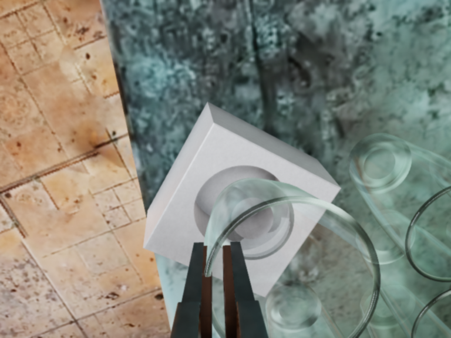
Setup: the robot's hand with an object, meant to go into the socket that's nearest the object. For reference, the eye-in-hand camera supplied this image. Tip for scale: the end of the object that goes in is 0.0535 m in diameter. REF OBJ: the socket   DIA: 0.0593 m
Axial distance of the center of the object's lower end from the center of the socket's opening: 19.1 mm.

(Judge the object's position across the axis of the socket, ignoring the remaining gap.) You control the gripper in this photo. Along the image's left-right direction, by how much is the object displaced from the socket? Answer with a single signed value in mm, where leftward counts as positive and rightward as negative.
-4.2 mm

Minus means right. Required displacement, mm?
4.2 mm

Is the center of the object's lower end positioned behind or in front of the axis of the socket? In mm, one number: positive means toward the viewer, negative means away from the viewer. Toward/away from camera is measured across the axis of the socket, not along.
4.5

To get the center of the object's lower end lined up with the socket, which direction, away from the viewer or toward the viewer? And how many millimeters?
4.5 mm away

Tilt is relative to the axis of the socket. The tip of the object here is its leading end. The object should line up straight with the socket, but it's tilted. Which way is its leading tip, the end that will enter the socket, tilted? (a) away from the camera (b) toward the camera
a

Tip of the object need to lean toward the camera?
Yes

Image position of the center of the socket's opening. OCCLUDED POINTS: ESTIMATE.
(241, 209)

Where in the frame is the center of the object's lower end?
(251, 216)

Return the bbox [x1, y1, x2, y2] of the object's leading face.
[211, 177, 289, 254]

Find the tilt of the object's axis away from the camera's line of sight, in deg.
15

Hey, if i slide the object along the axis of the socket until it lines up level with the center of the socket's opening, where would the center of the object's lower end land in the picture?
(246, 201)

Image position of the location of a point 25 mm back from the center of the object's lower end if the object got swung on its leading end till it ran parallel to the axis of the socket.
(258, 239)
